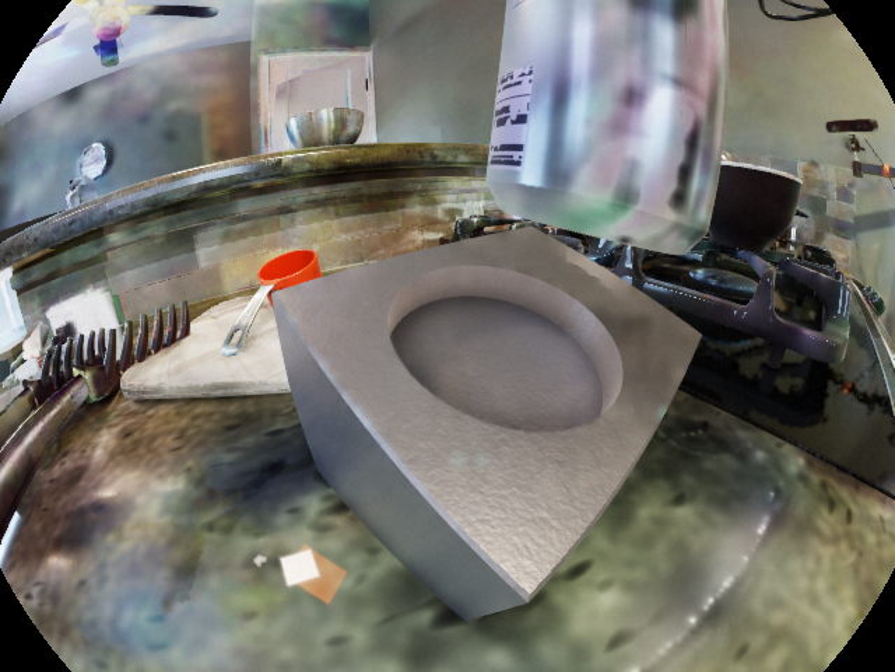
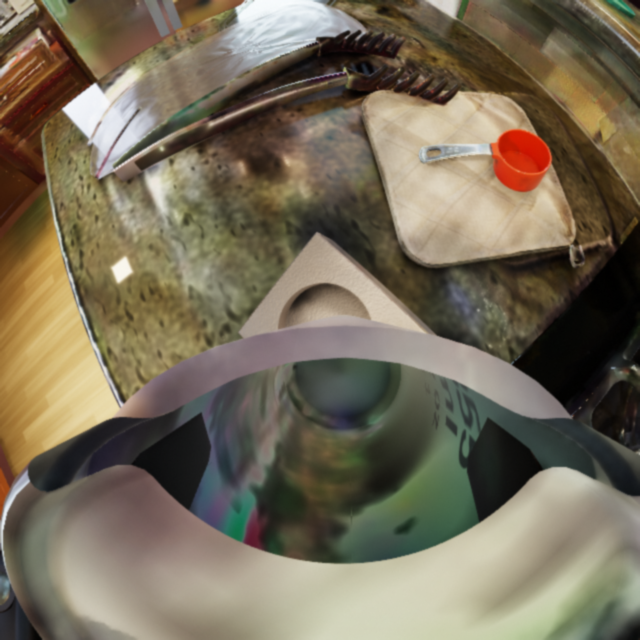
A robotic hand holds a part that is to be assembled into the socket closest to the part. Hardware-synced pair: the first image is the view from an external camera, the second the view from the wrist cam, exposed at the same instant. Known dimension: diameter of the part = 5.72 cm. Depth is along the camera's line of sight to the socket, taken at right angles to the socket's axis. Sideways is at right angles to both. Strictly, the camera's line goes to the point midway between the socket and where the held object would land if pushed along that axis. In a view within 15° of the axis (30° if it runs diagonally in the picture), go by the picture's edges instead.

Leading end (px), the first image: (592, 227)
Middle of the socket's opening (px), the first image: (512, 328)
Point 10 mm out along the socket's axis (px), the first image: (525, 293)
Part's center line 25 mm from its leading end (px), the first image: (608, 132)
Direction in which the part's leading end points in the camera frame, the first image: [-0.11, 0.89, 0.44]
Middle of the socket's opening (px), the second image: (323, 333)
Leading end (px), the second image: (342, 371)
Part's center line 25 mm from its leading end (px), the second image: (342, 381)
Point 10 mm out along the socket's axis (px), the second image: (318, 335)
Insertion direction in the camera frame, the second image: [0.30, -0.10, 0.95]
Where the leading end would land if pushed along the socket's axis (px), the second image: (352, 361)
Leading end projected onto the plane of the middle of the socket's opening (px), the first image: (562, 302)
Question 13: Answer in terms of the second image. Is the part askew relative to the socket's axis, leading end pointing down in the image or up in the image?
Down
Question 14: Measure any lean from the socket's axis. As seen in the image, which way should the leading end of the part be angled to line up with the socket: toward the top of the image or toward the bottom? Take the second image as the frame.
top
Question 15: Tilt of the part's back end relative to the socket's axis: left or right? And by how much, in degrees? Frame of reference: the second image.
13.5 degrees right
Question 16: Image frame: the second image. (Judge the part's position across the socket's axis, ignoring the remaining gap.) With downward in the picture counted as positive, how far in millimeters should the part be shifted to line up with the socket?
-16 mm
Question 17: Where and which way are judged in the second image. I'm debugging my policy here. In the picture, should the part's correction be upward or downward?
Upward
